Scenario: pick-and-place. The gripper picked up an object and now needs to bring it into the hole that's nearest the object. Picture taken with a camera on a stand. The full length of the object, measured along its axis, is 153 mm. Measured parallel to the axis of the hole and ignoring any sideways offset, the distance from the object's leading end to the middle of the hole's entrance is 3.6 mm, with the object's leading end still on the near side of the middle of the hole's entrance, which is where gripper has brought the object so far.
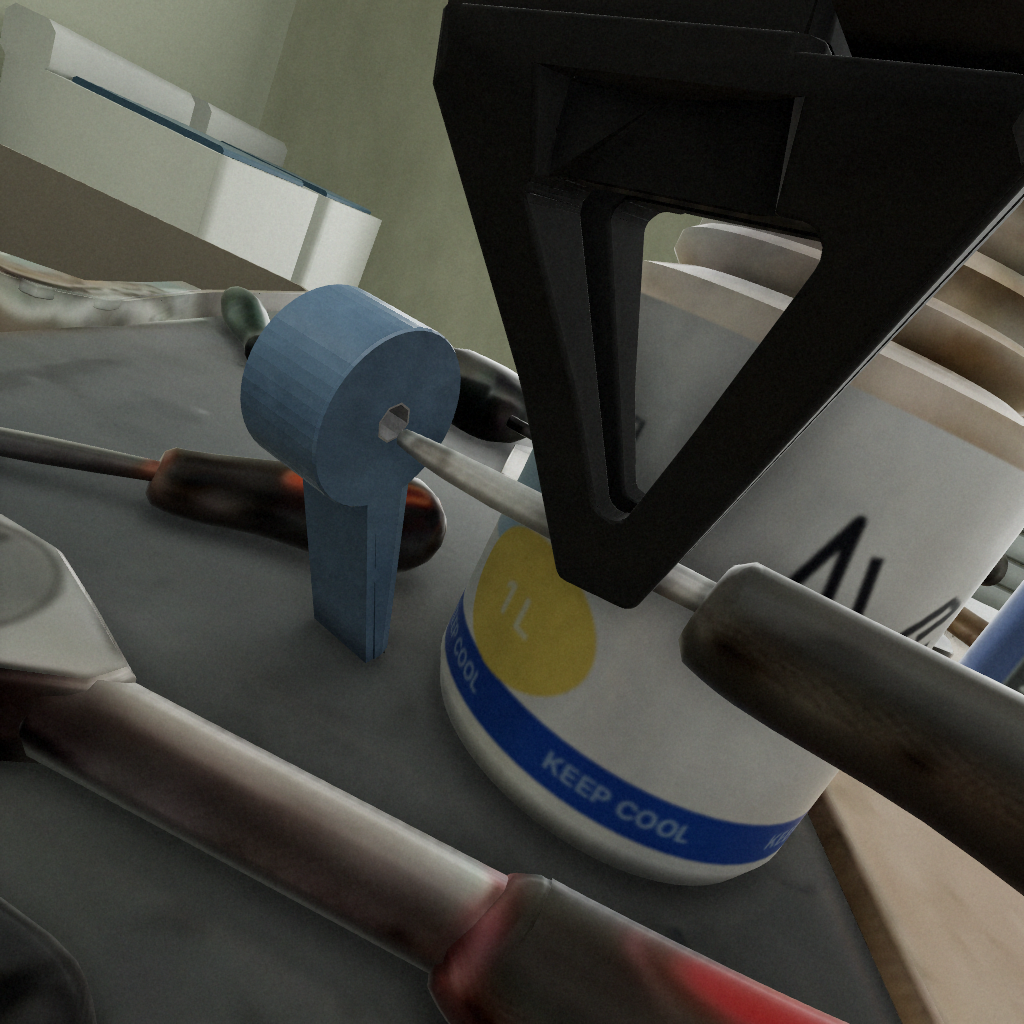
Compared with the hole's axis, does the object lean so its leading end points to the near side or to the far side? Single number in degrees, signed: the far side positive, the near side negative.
-1.5
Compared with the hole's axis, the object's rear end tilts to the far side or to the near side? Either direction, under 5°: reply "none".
none
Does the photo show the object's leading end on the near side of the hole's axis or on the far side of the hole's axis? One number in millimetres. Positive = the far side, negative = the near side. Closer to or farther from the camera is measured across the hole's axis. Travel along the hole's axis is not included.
-0.7
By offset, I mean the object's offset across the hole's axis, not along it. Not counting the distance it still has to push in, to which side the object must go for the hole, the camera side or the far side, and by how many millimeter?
To the far side, 0.7 mm.
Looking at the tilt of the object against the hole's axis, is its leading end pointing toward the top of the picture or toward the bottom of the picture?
Down
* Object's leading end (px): (401,436)
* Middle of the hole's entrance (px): (394,422)
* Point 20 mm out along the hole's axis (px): (469,472)
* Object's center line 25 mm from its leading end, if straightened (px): (498,501)
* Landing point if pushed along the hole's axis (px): (388,427)
